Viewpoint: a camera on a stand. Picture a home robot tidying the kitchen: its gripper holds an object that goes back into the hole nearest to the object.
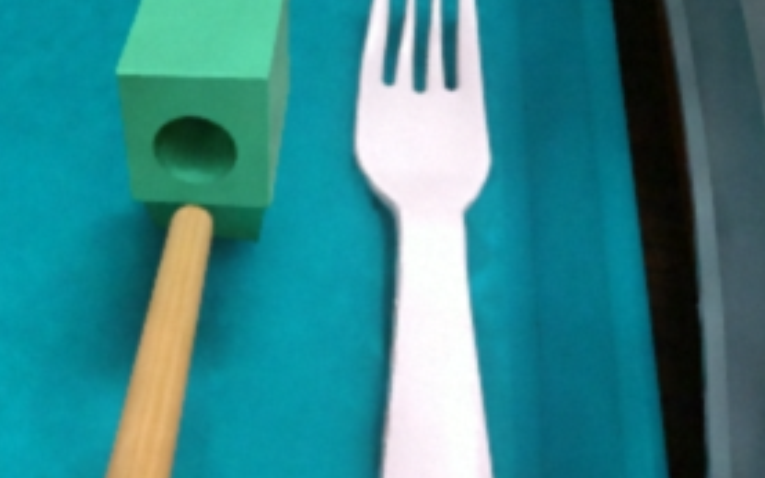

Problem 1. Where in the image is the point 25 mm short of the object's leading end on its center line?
[160, 370]
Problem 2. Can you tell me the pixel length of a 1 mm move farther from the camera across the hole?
6.1
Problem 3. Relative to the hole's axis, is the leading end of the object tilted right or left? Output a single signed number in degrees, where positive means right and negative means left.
-1
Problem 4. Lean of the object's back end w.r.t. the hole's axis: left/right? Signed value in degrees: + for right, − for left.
1
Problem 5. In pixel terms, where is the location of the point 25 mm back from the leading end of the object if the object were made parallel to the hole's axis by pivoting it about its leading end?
[156, 375]
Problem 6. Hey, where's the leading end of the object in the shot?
[193, 218]
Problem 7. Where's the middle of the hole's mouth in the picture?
[194, 150]
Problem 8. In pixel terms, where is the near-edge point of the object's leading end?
[197, 202]
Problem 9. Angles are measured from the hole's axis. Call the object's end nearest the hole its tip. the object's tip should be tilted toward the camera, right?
yes
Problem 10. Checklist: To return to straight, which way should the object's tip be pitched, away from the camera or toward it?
The tip should be pitched 2° toward the camera.
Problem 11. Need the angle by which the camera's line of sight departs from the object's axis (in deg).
40°
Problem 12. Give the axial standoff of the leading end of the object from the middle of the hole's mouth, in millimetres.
11.9 mm
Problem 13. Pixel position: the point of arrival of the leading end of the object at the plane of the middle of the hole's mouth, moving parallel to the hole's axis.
[207, 157]
